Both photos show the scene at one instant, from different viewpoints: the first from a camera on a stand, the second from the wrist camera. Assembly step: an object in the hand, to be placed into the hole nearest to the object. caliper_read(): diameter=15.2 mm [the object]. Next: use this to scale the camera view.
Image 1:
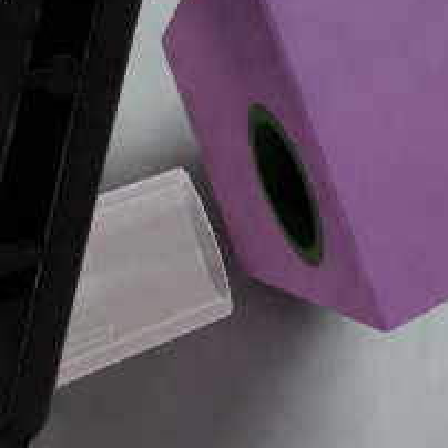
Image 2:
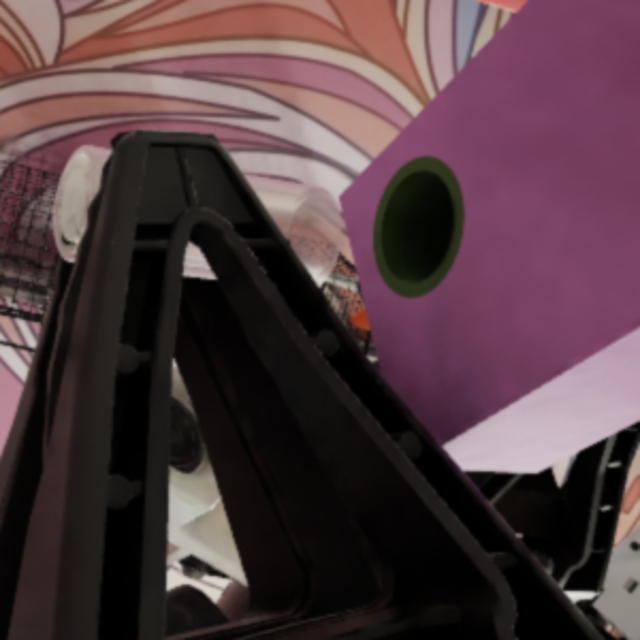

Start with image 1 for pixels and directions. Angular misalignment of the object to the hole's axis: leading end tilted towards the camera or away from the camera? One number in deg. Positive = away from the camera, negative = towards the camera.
-1
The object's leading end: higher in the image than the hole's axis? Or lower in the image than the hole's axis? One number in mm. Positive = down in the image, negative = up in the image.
2
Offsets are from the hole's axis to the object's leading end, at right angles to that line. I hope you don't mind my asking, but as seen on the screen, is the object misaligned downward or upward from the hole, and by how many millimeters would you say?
Downward, 2 mm
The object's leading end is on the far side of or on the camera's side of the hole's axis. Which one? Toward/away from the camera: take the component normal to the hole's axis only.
Camera's side
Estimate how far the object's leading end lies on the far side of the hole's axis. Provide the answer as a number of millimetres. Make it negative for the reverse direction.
-9
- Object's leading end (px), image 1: (204, 239)
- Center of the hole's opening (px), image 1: (282, 185)
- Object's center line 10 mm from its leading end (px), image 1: (103, 278)
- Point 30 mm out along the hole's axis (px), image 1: (19, 291)
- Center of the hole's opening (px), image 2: (415, 226)
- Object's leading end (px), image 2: (311, 238)
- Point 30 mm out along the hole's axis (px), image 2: (230, 193)
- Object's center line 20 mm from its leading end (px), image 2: (188, 220)
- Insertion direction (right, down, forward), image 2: [0.89, 0.16, 0.43]
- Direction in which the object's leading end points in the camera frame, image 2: [0.88, 0.15, 0.45]
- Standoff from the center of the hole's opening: 12 mm
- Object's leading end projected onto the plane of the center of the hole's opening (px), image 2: (379, 249)
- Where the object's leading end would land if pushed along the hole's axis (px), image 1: (310, 195)
